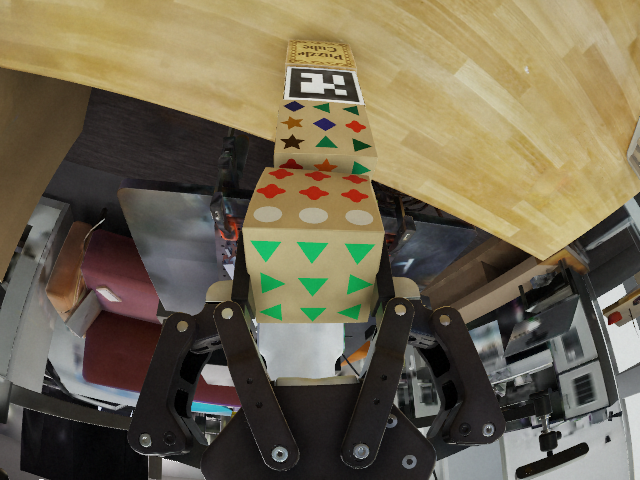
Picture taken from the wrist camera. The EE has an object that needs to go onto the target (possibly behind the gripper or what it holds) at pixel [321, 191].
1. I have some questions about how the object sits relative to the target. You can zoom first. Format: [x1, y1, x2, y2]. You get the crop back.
[240, 160, 480, 400]
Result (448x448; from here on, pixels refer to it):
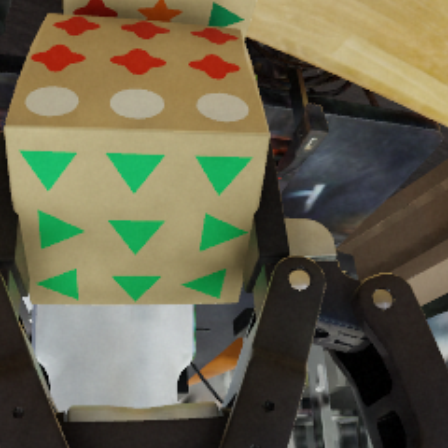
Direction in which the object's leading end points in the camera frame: [-0.04, -0.59, 0.81]
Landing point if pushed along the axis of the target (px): (133, 67)
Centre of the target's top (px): (152, 59)
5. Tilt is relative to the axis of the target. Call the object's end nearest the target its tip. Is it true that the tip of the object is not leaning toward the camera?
Yes
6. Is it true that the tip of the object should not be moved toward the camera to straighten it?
No
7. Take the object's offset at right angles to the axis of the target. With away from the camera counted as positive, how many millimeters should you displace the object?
-3.3 mm
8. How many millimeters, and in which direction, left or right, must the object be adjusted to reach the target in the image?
6.3 mm, right
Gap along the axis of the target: 14.8 mm
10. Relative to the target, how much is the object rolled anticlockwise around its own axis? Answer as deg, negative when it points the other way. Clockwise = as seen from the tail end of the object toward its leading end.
-1
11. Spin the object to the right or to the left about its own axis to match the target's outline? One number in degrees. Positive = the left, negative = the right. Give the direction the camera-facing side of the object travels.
1
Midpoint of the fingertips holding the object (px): (134, 141)
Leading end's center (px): (134, 102)
